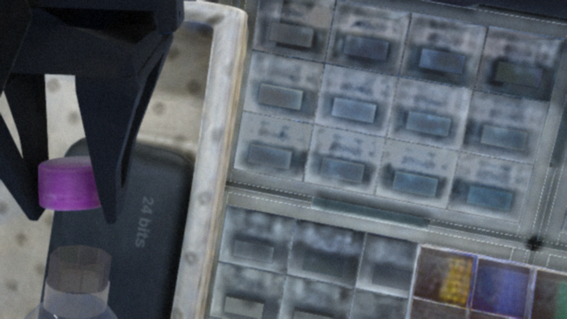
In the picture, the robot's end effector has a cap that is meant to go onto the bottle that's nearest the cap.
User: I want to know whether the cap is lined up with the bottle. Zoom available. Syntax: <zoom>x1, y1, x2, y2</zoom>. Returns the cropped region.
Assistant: <zoom>0, 139, 180, 319</zoom>
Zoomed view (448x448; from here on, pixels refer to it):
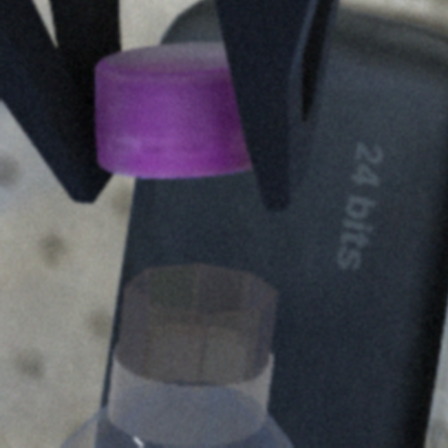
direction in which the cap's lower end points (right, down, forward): [0.00, 0.98, 0.19]
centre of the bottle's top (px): (202, 289)
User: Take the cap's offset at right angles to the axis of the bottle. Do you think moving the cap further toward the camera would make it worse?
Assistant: No
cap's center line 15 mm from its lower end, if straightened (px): (203, 69)
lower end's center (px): (193, 155)
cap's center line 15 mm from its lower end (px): (188, 68)
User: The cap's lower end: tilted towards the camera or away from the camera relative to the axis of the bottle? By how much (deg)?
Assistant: towards, 3°
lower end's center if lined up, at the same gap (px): (217, 165)
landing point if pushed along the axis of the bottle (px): (178, 278)
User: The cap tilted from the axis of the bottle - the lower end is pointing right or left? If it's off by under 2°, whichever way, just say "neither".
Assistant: right
